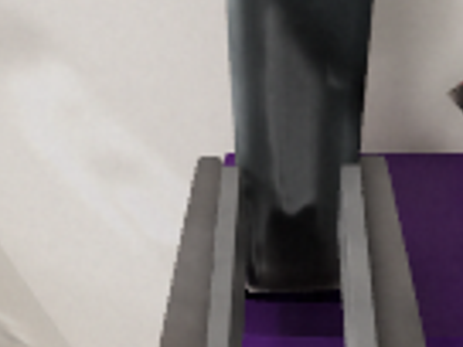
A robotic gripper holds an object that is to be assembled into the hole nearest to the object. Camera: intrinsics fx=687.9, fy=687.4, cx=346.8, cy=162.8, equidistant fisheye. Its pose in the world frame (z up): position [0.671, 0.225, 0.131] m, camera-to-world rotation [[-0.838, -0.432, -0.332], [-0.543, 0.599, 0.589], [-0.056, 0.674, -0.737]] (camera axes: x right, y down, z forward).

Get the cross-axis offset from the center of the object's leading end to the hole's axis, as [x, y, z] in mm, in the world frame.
[0.2, 0.1, 0.5]

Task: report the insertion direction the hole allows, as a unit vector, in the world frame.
[-0.57, 0.82, 0.00]
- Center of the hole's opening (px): (296, 292)

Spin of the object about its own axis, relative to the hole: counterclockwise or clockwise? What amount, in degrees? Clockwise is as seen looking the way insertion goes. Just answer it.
Counterclockwise, 7.1°

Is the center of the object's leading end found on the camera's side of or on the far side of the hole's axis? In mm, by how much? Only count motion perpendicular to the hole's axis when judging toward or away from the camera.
0 mm
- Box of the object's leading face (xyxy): [246, 280, 347, 292]
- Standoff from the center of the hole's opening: 1 mm

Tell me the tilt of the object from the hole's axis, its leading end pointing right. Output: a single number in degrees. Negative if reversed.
-4.8
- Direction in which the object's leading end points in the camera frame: [-0.06, 0.73, 0.68]
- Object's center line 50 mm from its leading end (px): (298, 94)
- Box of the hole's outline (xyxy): [240, 281, 353, 303]

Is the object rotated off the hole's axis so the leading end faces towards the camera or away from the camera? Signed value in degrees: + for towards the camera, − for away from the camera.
-1.5
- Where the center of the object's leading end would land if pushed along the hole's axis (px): (297, 290)

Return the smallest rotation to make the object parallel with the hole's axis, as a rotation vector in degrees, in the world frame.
[0, 0, 5]
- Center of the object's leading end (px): (297, 286)
